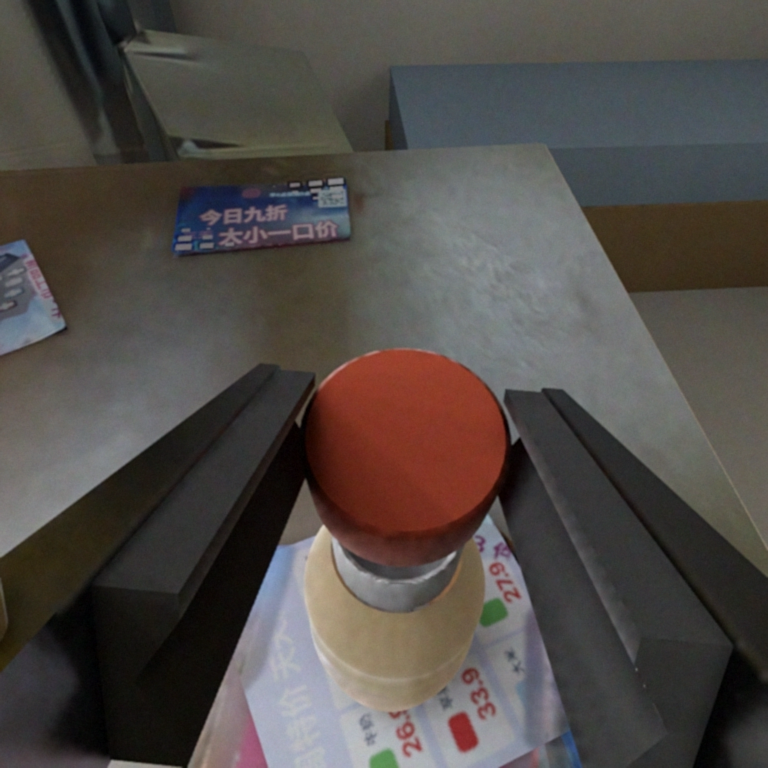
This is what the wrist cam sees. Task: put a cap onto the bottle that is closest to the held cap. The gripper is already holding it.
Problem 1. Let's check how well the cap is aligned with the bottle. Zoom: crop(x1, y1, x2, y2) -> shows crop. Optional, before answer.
crop(190, 390, 520, 720)
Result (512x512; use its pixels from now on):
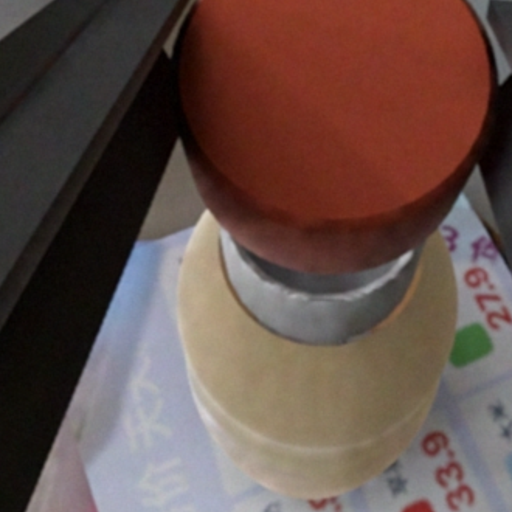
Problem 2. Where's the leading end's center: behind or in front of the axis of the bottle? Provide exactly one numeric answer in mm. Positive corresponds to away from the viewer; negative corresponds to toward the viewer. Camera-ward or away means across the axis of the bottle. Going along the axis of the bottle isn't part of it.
-2.1
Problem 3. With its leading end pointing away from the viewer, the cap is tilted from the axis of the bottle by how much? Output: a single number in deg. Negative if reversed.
8
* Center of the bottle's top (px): (324, 198)
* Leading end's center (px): (328, 127)
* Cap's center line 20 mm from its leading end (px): (334, 64)
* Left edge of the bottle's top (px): (217, 189)
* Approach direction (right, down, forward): [-0.01, 0.63, 0.78]
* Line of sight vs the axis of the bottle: 25°
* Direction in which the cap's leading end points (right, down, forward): [-0.01, 0.52, 0.85]
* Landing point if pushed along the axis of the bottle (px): (321, 210)
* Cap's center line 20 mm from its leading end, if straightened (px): (334, 45)
